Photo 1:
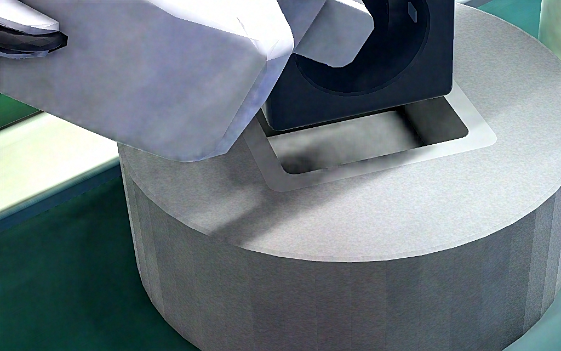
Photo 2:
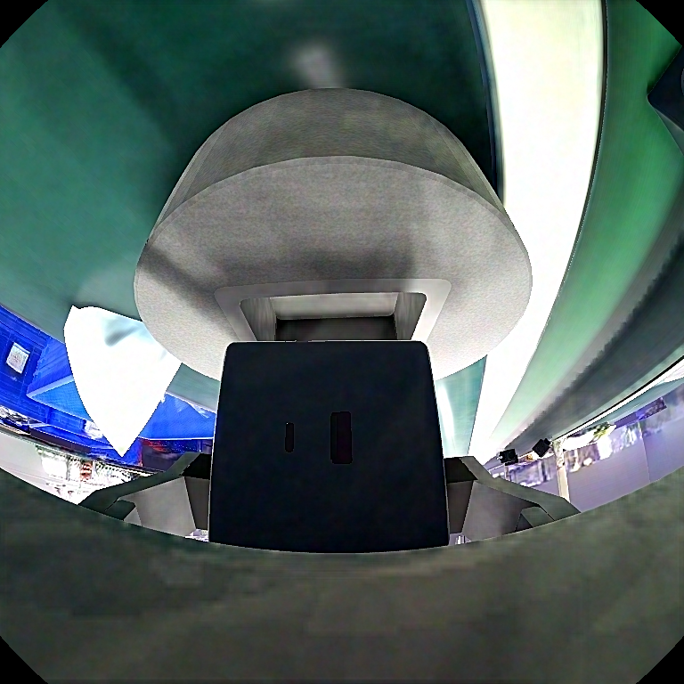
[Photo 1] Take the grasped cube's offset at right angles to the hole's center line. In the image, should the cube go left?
No

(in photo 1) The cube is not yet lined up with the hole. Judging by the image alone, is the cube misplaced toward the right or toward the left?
Toward the left

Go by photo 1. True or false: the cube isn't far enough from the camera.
True

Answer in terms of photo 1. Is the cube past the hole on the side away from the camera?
No

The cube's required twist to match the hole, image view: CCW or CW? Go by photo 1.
CCW

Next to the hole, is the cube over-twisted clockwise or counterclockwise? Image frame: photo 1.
clockwise

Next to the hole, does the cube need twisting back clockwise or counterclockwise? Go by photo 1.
counterclockwise
